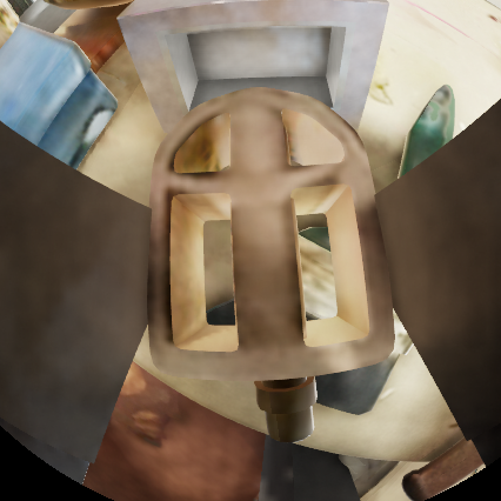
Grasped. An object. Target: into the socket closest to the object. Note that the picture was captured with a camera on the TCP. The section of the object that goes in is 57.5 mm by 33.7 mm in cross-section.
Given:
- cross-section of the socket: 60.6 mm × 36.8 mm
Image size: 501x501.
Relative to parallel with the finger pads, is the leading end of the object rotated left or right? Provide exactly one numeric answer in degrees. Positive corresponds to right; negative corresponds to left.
0
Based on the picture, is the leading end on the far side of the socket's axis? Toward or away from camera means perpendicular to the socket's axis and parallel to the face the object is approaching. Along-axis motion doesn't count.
yes
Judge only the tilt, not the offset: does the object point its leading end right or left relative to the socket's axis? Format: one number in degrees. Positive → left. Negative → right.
5
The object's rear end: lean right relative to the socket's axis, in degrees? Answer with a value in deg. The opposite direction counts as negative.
5
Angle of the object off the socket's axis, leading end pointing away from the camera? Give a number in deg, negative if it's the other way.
-12
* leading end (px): [257, 117]
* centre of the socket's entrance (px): [256, 72]
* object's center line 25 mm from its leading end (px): [261, 184]
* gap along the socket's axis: 12.6 mm
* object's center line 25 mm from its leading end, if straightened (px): [254, 177]
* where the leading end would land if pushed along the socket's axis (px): [258, 94]
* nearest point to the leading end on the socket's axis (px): [255, 94]
